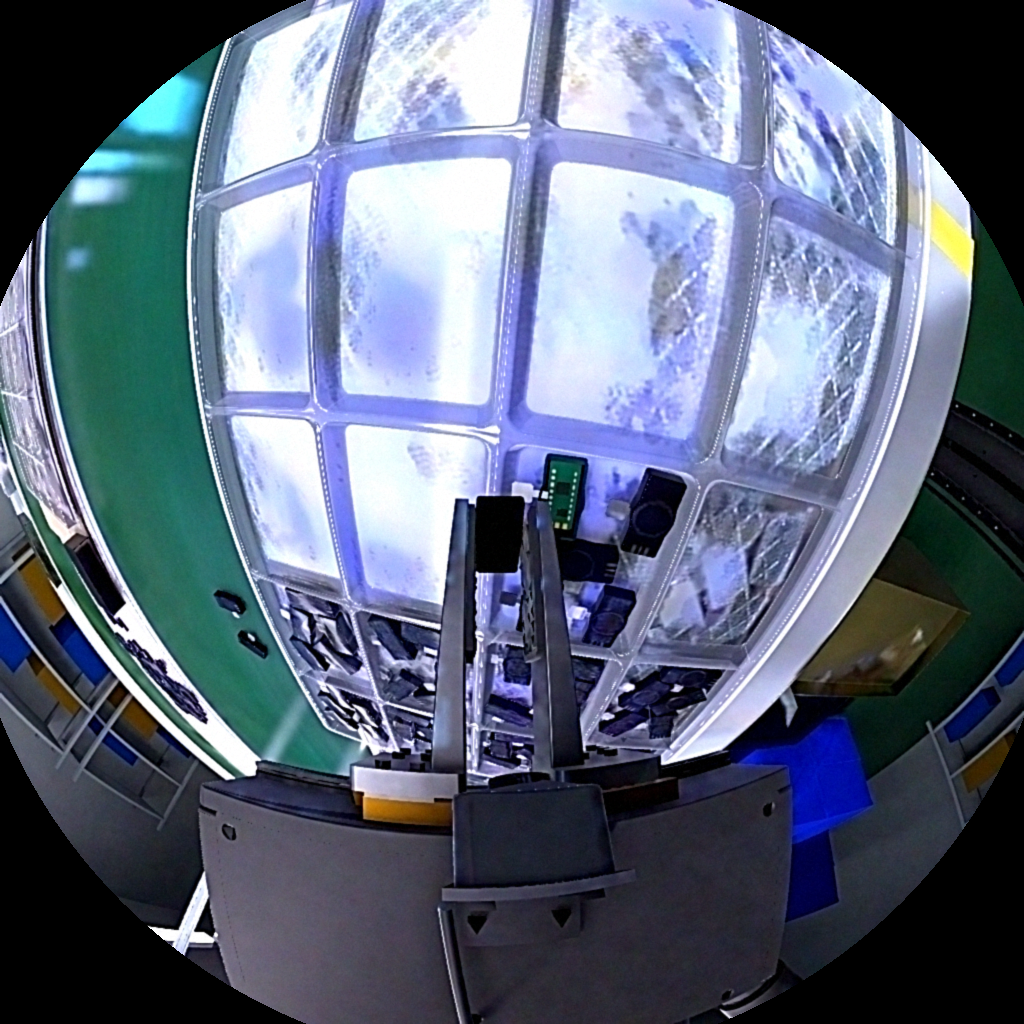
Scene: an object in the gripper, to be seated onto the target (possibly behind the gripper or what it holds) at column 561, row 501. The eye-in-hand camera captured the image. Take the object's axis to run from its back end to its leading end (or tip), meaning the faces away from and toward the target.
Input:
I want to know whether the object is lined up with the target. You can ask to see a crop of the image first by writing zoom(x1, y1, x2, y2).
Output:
zoom(410, 380, 680, 650)
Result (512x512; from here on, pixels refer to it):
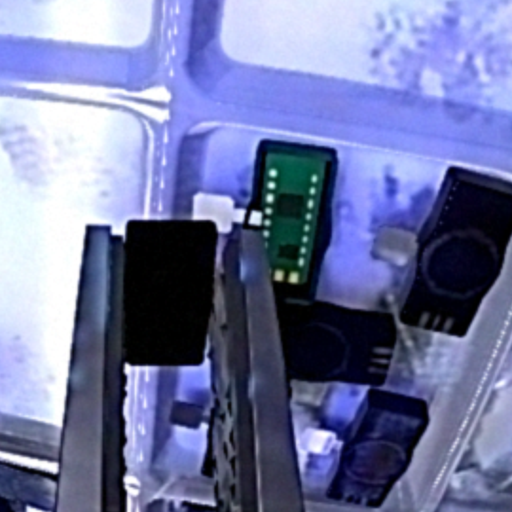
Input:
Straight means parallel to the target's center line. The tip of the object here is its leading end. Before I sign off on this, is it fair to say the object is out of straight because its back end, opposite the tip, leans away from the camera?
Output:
Yes
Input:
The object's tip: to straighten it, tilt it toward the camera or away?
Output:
Away, by 6°.
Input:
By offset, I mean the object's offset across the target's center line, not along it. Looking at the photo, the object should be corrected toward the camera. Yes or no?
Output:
Yes
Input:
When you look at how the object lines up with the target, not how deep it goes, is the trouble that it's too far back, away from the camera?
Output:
Yes
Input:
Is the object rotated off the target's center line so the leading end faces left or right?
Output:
Left
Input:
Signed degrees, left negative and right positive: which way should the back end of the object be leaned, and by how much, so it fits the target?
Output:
-14°
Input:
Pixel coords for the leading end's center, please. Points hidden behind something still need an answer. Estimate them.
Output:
(167, 294)
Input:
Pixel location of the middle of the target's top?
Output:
(287, 230)
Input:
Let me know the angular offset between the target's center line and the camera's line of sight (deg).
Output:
29
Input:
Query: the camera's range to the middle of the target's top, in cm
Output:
13.8 cm
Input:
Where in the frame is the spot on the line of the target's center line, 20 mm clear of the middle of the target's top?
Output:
(281, 288)
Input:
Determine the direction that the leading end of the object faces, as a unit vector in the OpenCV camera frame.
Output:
[-0.06, -0.63, 0.77]
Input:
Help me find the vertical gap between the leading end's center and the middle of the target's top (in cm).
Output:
1.71
